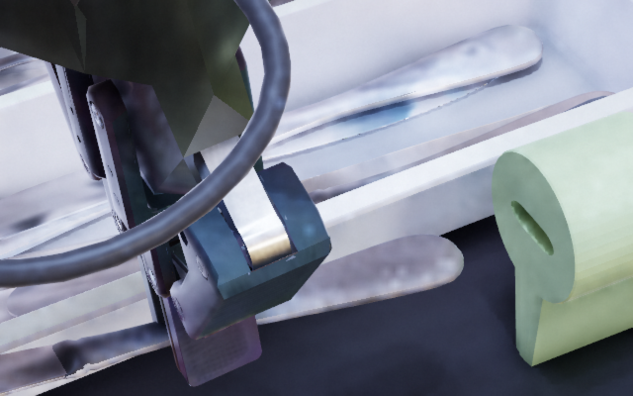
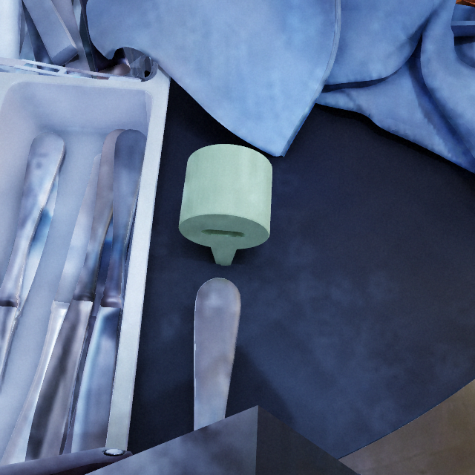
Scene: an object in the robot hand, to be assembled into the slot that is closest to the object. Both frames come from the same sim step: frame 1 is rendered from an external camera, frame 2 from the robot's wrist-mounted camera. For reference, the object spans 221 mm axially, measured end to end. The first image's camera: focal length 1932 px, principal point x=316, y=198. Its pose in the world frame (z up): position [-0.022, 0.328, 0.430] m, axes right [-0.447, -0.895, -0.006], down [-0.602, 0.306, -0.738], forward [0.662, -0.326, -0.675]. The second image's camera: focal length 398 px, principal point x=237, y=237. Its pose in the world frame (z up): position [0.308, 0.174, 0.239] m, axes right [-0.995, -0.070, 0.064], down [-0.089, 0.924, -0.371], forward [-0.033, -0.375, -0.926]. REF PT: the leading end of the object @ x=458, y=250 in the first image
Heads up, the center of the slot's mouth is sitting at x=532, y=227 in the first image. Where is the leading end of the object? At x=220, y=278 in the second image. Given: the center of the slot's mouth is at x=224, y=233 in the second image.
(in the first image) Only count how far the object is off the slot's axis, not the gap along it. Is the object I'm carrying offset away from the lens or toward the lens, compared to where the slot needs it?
It's offset toward the lens.
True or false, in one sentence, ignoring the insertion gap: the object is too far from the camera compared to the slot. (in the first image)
False, it is not too far from the camera.
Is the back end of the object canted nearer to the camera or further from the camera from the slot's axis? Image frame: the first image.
Nearer
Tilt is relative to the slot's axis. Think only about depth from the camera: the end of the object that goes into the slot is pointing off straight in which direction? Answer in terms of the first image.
Away from the camera
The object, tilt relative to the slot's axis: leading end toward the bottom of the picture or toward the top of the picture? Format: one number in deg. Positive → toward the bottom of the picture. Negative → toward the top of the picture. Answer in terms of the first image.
4
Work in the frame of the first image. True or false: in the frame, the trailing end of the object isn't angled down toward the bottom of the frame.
True
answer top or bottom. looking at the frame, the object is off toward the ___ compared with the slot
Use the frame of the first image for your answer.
top
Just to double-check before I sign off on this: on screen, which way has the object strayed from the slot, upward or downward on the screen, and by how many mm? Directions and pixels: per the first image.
Upward, 0.9 mm
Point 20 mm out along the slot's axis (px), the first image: x=470, y=249
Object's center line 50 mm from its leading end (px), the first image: x=299, y=295
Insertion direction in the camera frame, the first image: [0.89, -0.31, 0.33]
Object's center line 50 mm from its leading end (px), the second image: x=211, y=388
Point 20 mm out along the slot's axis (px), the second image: x=220, y=271
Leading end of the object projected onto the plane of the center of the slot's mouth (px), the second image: x=224, y=232
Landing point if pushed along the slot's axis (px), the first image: x=532, y=224
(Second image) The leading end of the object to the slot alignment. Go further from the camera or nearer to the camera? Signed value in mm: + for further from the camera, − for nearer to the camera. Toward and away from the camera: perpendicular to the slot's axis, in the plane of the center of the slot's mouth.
1.5
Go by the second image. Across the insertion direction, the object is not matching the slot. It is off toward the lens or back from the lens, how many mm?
Toward the lens, 1.5 mm.
